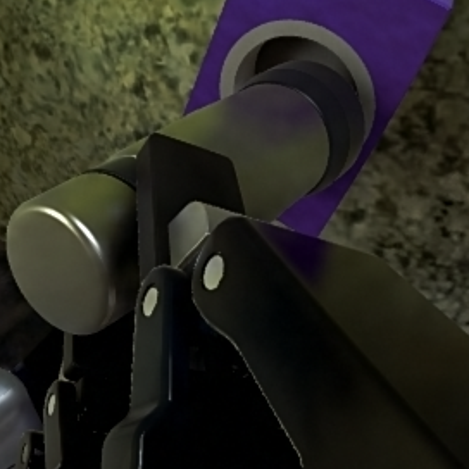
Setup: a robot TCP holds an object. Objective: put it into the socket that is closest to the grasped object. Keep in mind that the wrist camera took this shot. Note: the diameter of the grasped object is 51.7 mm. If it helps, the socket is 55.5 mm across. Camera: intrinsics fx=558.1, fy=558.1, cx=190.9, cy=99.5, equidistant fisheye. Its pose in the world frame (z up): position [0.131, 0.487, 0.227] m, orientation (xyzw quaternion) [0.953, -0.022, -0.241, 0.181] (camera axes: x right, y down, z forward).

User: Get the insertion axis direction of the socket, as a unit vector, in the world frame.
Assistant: [0.00, 0.00, -1.00]
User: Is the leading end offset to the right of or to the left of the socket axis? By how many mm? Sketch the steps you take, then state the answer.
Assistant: Leading end at (305, 122), socket at (294, 100)
Gap along the axis ≈ 7.8 mm
Pushed straight in, it lands at (310, 115)
Its miss has a component of 17.5 px right
Scale that way ≈ 2.31 px/mm
Offset = 17.5 / 2.31 = 7.6 mm
Answer: right, 7.6 mm
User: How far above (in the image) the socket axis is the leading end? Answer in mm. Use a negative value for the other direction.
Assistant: -5.6
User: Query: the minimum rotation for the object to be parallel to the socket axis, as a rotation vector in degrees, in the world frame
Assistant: [10, 4, 0]
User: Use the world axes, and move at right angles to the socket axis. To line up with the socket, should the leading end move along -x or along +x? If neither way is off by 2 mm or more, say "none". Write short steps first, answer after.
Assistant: Move right ≈ -7.6 mm, along [0.99, -0.14, 0.00]
Move toward the bottom of the picture ≈ -5.6 mm, along [-0.14, -0.99, 0.00]
x: -7.6 × 0.99 + -5.6 × -0.14 = -6.7 mm
Answer: -x
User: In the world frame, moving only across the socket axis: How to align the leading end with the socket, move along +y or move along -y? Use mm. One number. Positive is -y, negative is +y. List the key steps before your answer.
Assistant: Move right ≈ -7.6 mm, along [0.99, -0.14, 0.00]
Move toward the bottom of the picture ≈ -5.6 mm, along [-0.14, -0.99, 0.00]
y: -7.6 × -0.14 + -5.6 × -0.99 = 6.6 mm
Answer: -6.6
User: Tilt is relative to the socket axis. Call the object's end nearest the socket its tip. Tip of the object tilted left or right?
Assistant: Right
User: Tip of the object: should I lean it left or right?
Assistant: Left.
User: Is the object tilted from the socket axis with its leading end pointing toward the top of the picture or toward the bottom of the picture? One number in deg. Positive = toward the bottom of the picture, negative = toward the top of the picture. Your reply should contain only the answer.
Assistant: 9
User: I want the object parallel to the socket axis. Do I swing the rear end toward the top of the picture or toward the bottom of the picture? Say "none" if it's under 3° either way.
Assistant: down
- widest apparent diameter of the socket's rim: 132 px
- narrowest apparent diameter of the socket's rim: 117 px
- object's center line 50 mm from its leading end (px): (252, 155)
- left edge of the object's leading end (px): (249, 109)
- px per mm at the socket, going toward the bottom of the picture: 2.2
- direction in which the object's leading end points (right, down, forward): [0.53, -0.18, 0.83]
